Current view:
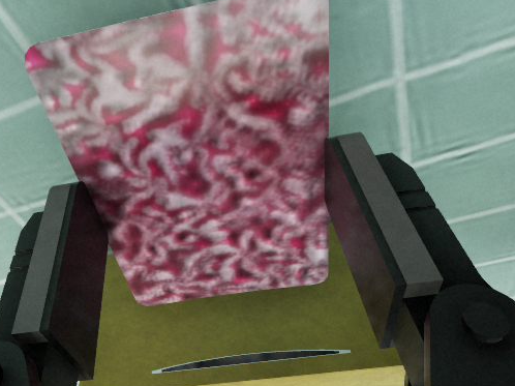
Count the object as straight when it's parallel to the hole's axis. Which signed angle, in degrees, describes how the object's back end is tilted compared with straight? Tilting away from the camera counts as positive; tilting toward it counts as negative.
+4°
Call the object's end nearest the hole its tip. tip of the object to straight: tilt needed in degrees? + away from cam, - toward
+4°
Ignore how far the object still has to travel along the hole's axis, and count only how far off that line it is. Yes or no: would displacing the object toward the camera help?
Yes
